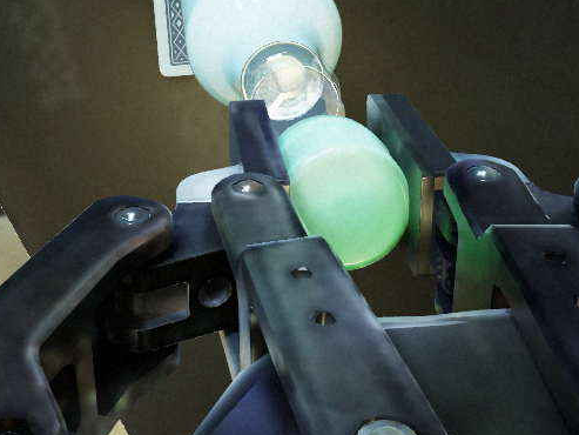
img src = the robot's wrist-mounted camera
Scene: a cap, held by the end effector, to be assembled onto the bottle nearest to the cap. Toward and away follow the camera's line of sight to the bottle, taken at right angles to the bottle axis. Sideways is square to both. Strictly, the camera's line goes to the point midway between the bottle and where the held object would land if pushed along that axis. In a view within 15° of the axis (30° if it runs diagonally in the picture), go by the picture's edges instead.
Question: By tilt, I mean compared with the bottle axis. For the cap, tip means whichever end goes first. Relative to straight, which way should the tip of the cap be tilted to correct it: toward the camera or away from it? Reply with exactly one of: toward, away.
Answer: toward
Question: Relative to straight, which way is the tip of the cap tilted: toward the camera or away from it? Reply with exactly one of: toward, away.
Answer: away
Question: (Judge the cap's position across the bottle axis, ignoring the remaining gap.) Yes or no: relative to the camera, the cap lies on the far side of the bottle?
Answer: Yes
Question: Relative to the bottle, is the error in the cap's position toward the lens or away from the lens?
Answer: Away from the lens
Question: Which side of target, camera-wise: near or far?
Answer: Far.
